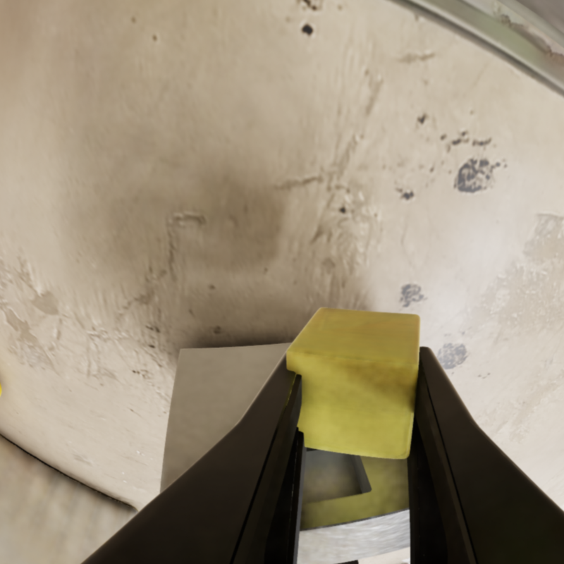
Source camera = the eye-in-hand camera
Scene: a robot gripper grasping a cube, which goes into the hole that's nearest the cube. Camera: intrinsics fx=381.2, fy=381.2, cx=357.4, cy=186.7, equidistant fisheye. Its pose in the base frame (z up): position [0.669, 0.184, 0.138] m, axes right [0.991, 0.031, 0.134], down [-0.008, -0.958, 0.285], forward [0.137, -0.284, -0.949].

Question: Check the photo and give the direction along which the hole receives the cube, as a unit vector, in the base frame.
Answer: [0.00, -1.00, 0.00]

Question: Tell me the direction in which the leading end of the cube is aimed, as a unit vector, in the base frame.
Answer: [-0.02, -0.97, 0.22]

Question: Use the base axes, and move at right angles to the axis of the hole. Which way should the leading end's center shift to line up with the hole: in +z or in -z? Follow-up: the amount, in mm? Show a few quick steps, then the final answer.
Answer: Move right ≈ -14.6 mm, along [1.00, 0.00, 0.07]
Move away from the camera ≈ -0.6 mm, along [0.07, 0.00, -1.00]
z: -14.6 × 0.07 + -0.6 × -1.0 = -0.4 mm
Final answer: 0.4 mm -z

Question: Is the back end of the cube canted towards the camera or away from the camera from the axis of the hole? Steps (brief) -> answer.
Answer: If it were straight, the cube would be seen about 38° from end-on
It's seen about 51° from end-on
Its back end leans 51 - 38 = 13° away from the camera, so its leading end points towards the camera
Final answer: Away

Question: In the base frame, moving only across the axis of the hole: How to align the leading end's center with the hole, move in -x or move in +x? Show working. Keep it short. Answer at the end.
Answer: Move right ≈ -14.6 mm, along [1.00, 0.00, 0.07]
Move away from the camera ≈ -0.6 mm, along [0.07, 0.00, -1.00]
x: -14.6 × 1.0 + -0.6 × 0.07 = -14.6 mm
Final answer: -x

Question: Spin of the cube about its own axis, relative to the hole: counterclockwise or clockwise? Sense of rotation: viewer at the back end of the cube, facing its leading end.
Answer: Clockwise

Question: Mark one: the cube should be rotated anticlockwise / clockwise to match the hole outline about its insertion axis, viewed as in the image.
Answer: anticlockwise

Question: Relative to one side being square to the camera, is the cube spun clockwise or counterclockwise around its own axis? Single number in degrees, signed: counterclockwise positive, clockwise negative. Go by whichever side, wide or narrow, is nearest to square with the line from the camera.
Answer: -9

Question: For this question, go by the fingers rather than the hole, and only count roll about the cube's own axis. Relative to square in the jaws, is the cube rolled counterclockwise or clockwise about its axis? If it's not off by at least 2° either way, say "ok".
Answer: Clockwise

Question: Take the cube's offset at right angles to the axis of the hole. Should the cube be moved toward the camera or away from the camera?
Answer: toward the camera

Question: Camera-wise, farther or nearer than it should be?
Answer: Farther
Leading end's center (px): (358, 421)
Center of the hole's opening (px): (310, 460)
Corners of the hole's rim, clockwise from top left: (256, 428), (347, 418), (372, 491), (265, 507)
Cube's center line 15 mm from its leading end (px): (359, 379)
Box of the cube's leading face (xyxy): [291, 388, 414, 461]
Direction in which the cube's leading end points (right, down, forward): [-0.02, 1.00, 0.06]
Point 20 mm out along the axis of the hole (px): (306, 424)
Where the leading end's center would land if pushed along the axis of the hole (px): (356, 458)
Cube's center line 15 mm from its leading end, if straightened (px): (360, 387)
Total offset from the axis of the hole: 14.6 mm
